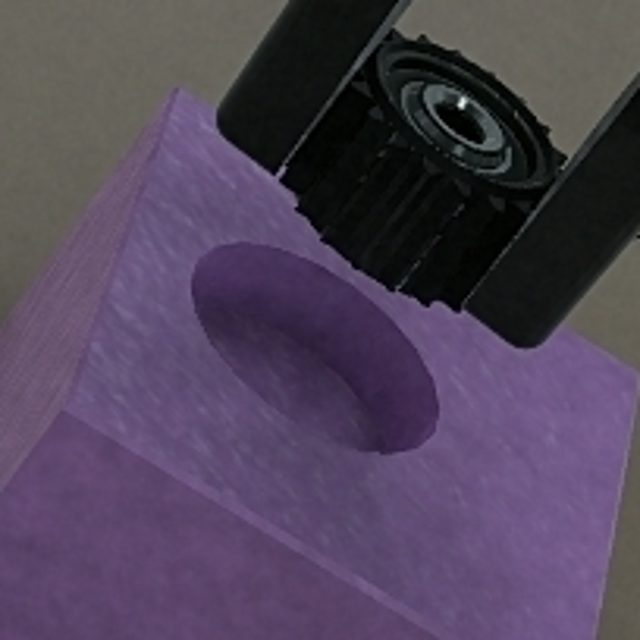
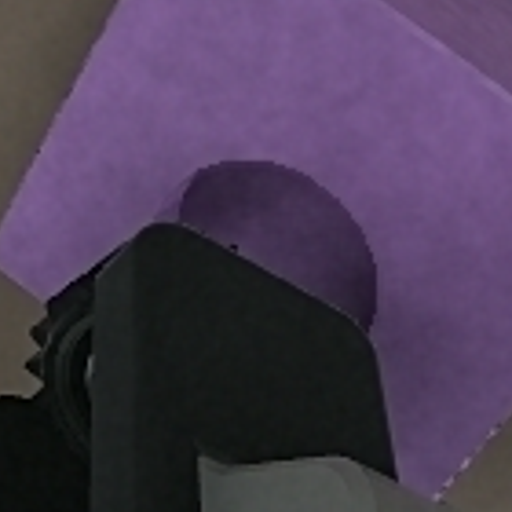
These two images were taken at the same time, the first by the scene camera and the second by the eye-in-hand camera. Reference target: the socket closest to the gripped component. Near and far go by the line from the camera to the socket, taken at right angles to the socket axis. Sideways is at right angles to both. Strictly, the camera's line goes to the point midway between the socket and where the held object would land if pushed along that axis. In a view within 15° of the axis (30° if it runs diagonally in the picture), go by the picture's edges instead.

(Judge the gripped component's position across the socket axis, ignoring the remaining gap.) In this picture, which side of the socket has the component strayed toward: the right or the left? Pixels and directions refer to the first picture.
It has strayed toward the left.
